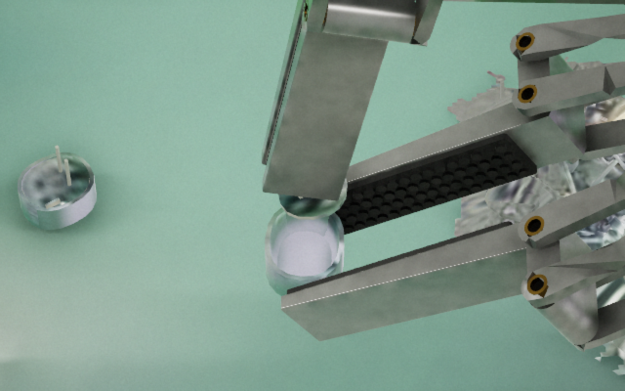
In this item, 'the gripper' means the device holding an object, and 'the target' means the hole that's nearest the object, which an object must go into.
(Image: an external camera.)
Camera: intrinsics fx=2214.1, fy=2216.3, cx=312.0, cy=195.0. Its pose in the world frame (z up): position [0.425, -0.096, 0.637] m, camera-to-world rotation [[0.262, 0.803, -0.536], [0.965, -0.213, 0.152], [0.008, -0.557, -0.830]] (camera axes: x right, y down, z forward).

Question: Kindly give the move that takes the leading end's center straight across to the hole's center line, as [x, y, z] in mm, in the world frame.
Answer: [7.8, -4.4, 0.0]
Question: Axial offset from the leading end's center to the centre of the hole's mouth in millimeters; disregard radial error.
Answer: 13.8 mm
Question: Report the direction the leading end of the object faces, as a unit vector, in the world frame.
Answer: [0.22, 0.09, -0.97]
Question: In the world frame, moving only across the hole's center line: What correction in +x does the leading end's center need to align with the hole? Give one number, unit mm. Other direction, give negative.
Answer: 7.8
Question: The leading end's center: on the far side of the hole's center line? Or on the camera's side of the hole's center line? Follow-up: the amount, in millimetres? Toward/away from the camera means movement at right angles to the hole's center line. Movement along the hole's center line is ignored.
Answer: 8.7 mm to the far side
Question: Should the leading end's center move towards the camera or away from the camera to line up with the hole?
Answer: towards
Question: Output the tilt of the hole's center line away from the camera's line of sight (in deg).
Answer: 33
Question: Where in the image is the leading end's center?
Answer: (312, 189)
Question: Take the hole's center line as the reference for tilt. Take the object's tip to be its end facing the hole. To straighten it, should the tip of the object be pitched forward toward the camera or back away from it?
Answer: The tip should be pitched back away from the camera.
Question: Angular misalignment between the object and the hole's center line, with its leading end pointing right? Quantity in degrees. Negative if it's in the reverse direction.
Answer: 8
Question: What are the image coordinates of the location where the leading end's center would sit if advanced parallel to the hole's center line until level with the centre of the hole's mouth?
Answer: (312, 215)
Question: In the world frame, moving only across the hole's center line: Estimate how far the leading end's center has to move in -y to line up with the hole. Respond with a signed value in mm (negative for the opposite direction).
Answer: 4.4
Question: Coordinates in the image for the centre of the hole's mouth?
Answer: (304, 241)
